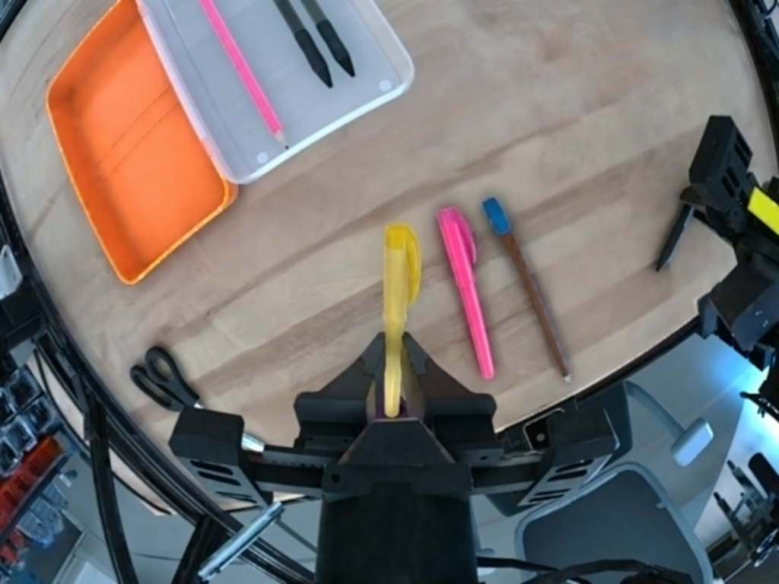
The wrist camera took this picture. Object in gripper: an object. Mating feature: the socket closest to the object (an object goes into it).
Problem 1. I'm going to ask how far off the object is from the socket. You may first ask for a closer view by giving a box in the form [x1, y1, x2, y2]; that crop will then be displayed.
[340, 350, 440, 450]
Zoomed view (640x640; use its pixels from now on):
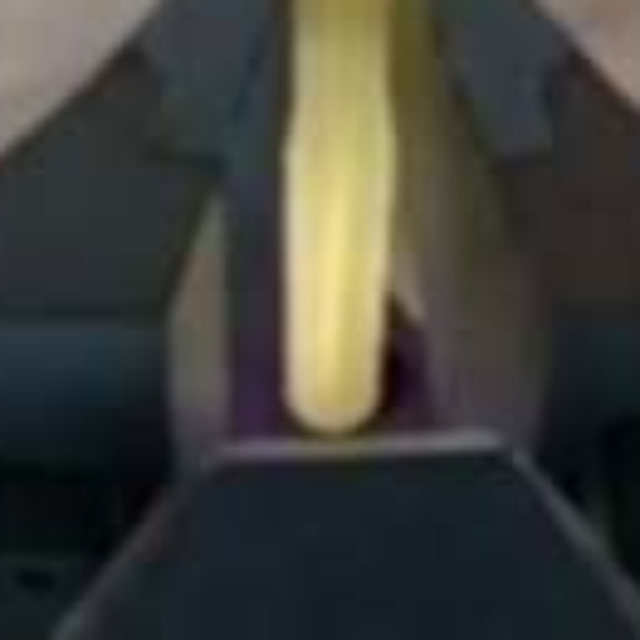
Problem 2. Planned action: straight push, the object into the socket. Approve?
Not yet. Tilt the object's back end 12° away from the viewer, pivoting on its leading end. Move the object 2.4 mm to the right and 6.1 mm away from the viewer. Then guide it straight in.
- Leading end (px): (332, 402)
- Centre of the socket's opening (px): (356, 378)
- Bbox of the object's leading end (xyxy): [290, 370, 374, 435]
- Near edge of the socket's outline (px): (353, 418)
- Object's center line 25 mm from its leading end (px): (337, 254)
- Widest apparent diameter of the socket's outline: 125 px
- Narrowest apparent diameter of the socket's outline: 78 px
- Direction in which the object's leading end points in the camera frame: [-0.02, 0.84, 0.54]
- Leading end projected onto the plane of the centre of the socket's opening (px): (331, 411)
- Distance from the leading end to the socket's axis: 6.6 mm
